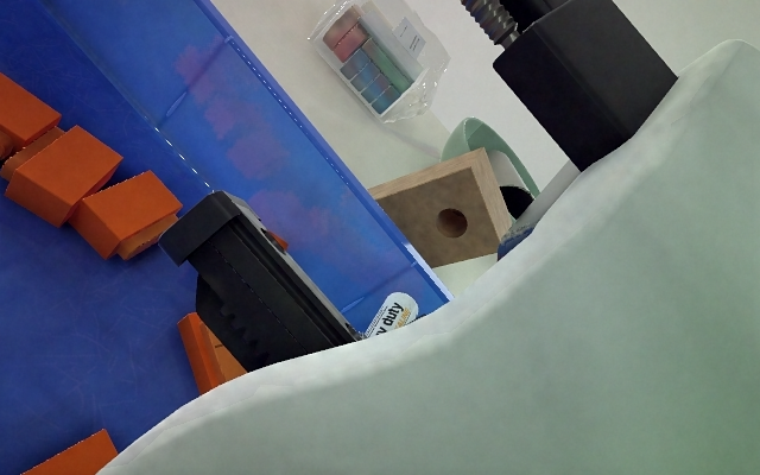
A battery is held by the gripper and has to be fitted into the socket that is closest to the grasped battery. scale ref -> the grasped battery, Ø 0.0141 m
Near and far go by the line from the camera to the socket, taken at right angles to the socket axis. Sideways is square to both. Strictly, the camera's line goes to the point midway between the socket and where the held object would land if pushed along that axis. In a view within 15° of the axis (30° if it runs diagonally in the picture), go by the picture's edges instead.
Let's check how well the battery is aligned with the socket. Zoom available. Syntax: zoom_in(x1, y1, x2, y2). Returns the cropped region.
zoom_in(320, 190, 510, 380)
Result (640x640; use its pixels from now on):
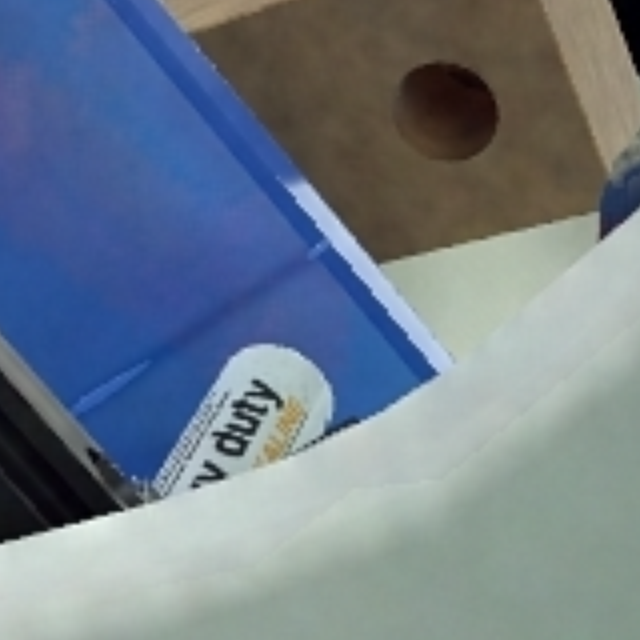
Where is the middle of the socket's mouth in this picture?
(444, 112)
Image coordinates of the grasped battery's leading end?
(279, 390)
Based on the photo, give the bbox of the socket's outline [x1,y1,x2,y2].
[391, 61, 498, 162]
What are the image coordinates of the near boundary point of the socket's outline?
(469, 69)
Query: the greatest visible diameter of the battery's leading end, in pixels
117 px
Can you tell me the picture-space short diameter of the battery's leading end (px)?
87 px
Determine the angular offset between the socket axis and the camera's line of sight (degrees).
26°
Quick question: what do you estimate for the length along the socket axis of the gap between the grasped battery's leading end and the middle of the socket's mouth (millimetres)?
70.2 mm
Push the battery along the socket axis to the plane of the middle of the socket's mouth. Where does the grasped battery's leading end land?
(419, 152)
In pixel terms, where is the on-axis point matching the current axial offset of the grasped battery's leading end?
(309, 343)
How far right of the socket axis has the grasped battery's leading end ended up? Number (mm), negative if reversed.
-0.3
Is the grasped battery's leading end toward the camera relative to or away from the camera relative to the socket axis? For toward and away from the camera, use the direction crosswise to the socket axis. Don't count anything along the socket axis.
away
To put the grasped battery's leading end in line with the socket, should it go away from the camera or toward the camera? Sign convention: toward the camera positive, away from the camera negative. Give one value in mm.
+8.3
